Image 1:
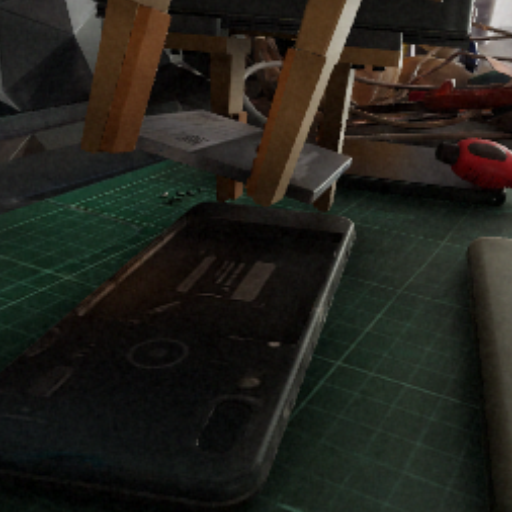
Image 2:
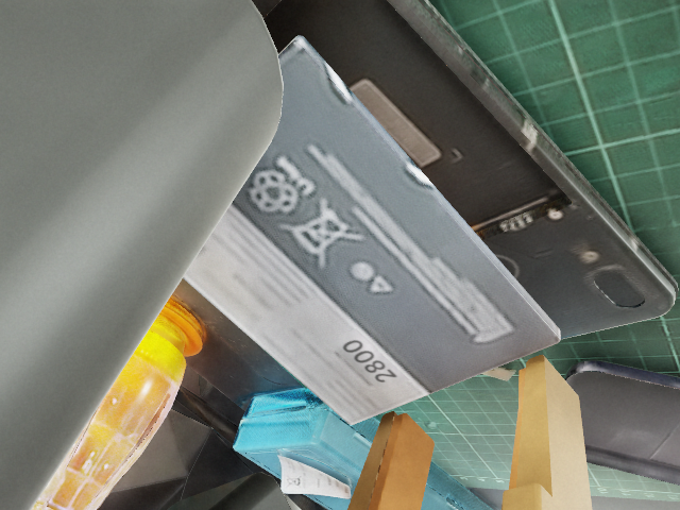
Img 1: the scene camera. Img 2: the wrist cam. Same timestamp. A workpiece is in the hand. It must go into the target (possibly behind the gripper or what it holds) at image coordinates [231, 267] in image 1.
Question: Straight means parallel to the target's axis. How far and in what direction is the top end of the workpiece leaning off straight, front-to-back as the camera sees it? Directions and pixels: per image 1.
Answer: 4° away from the camera

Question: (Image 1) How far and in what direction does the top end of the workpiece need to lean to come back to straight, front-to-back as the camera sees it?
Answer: 4° toward the camera

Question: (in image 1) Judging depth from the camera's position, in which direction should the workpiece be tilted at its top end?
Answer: Toward the camera's position

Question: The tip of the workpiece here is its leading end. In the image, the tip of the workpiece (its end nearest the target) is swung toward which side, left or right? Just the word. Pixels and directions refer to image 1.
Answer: left

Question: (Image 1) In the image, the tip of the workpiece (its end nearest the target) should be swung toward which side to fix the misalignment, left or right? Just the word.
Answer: right

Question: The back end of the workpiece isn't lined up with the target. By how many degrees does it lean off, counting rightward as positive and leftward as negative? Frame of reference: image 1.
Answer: +14°

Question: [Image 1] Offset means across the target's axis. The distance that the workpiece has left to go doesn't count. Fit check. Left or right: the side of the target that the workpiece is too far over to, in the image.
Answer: Right
